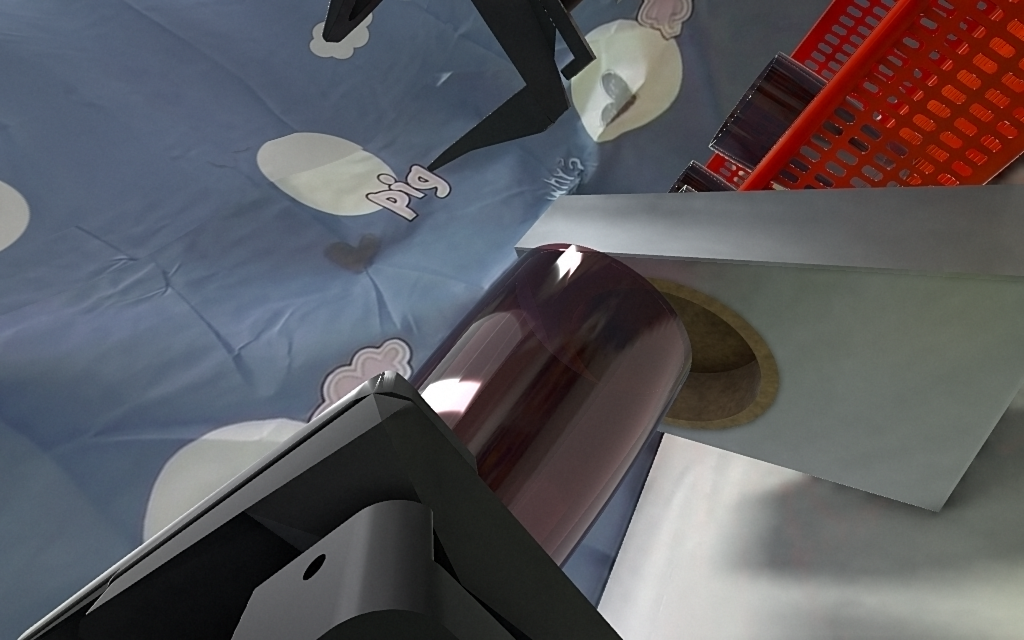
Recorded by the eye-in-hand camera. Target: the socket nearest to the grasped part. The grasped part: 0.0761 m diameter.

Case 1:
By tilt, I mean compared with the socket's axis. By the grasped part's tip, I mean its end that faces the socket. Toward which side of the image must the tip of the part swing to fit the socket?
Left
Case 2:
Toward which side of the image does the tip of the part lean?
Right
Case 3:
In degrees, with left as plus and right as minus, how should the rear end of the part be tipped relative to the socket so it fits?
-5°
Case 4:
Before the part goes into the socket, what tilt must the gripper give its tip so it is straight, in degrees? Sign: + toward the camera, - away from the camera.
-2°
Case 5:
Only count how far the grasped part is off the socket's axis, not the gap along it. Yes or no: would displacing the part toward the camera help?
No
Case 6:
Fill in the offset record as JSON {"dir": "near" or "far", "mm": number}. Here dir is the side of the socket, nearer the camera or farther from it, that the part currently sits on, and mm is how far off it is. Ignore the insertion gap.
{"dir": "near", "mm": 17.8}
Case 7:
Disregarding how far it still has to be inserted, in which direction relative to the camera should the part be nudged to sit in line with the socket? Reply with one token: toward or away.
away
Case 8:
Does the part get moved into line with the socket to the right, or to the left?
right
